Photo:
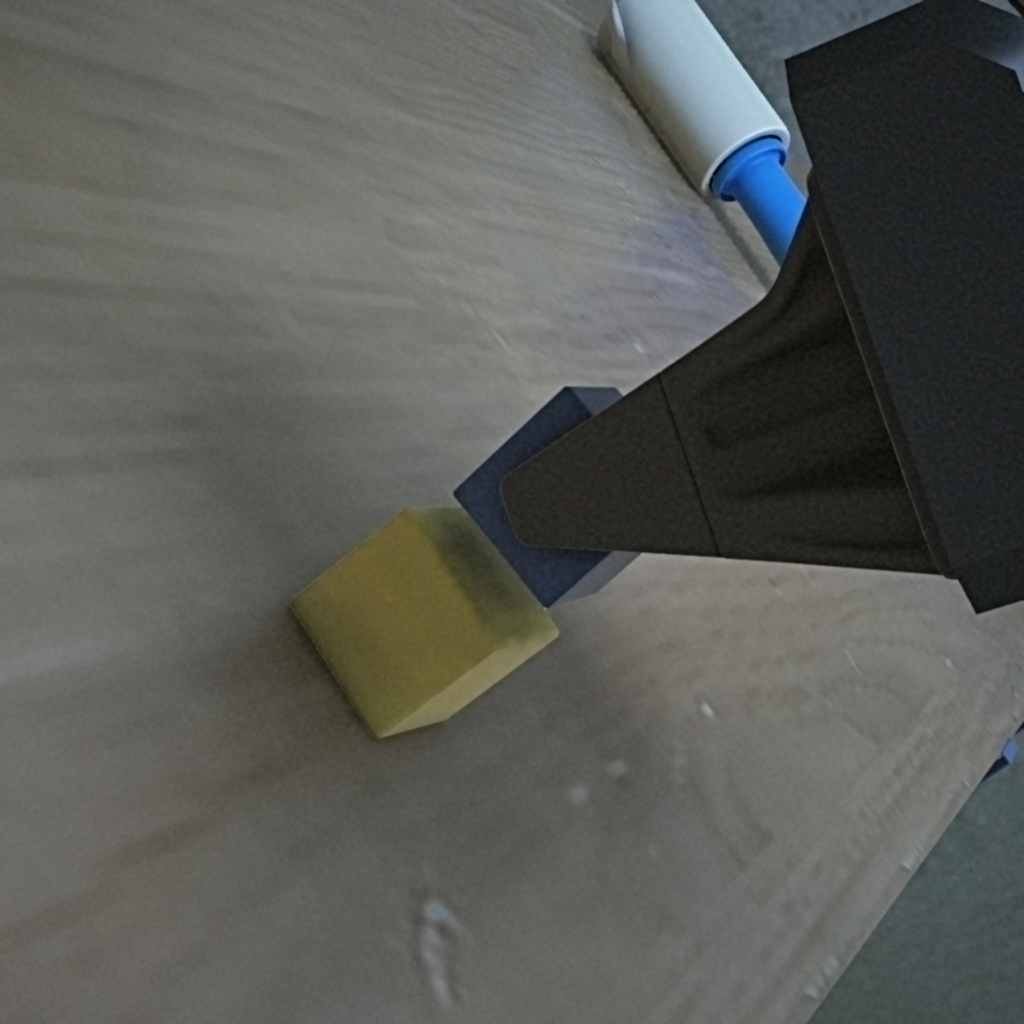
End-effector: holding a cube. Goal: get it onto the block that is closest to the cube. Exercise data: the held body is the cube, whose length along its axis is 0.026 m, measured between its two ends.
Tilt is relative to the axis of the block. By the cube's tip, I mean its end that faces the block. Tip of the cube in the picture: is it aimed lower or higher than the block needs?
lower
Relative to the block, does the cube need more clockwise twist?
Yes.
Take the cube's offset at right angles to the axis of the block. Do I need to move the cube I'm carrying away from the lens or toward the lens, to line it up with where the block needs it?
I need to move it toward the lens.
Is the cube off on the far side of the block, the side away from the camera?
Yes
